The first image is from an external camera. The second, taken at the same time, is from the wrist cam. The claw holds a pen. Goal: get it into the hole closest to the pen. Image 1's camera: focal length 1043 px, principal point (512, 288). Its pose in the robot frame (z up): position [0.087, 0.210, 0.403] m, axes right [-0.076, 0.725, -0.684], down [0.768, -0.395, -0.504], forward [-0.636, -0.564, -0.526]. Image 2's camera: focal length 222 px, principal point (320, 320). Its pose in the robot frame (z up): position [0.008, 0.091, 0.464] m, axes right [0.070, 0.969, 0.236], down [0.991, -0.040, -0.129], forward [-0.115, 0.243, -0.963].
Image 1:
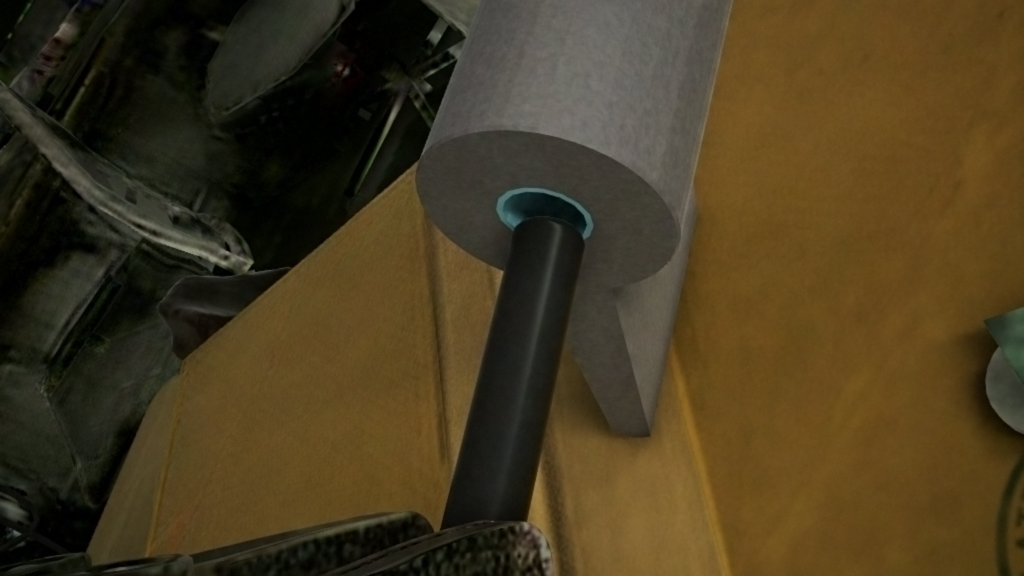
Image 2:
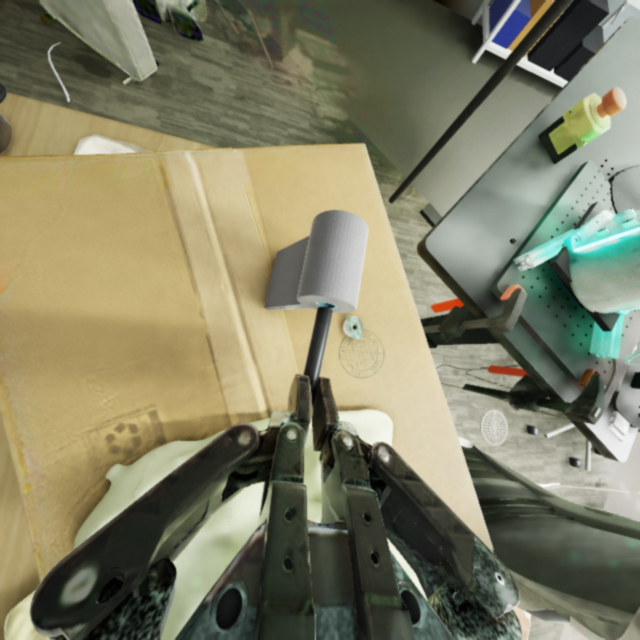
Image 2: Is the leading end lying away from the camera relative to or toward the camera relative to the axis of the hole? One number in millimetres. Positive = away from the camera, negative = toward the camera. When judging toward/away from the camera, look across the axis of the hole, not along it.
2
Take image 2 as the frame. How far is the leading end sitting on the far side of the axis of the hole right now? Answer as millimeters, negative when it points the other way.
2
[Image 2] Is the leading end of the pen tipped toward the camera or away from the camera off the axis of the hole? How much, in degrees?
toward, 4 degrees
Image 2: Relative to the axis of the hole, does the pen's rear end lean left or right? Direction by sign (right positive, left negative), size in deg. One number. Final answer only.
-1
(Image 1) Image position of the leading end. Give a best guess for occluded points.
(550, 230)
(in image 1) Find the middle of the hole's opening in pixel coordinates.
(544, 217)
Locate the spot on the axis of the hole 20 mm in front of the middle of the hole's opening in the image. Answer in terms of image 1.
(509, 335)
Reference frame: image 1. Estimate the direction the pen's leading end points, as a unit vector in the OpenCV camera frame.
[0.21, -0.88, 0.43]
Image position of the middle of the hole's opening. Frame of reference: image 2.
(326, 305)
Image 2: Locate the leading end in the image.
(325, 307)
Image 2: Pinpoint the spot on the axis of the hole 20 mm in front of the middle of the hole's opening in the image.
(320, 334)
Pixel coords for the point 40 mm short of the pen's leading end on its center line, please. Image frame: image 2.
(313, 366)
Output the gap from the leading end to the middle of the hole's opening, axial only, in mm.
1 mm
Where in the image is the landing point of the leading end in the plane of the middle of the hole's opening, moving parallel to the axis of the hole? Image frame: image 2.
(326, 305)
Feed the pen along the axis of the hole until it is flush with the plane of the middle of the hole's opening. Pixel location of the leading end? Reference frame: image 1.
(553, 222)
